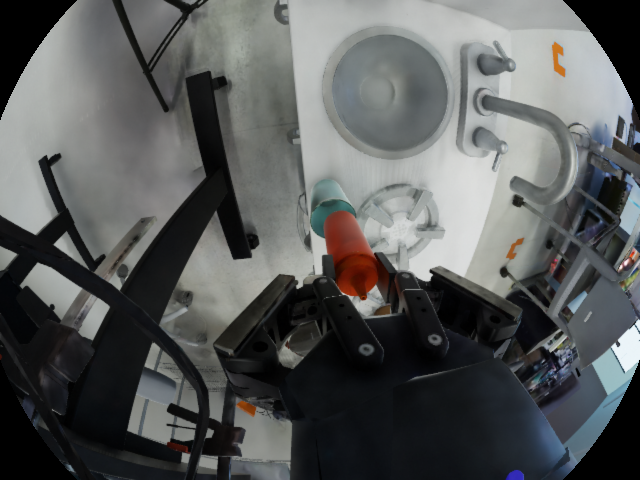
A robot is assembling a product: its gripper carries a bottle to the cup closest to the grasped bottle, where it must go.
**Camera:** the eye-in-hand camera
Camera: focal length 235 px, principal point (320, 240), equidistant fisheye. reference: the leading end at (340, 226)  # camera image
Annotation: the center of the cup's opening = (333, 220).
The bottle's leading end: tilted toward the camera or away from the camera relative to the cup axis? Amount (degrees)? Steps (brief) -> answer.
Leading end at (340, 226)
50 mm back along its center line: (348, 250)
If it were straight, that would be at (349, 258)
The difference has a component of 7.2 px toward the camera
At about 0.92 px/mm, that's 7.2 / 0.92 = 7.8 mm
Its back end leans asin(7.8 / 50) = 9° that way, so its leading end points away from the camera
Final answer: away, 9°
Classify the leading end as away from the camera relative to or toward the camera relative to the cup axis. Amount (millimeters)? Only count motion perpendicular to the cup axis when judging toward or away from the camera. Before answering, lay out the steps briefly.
Leading end at (340, 226), cup at (333, 220)
Gap along the axis ≈ 5.1 mm
Pushed straight in, it lands at (339, 223)
Its miss has a component of 4.7 px away from the camera
Scale that way ≈ 0.84 px/mm
Offset = 4.7 / 0.84 = 5.6 mm
Final answer: away, 5.6 mm
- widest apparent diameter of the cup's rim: 45 px
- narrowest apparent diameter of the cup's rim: 38 px
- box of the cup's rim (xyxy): [311, 200, 355, 238]
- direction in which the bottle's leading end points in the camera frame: [-0.05, -0.45, 0.89]
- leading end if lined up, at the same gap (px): (334, 223)
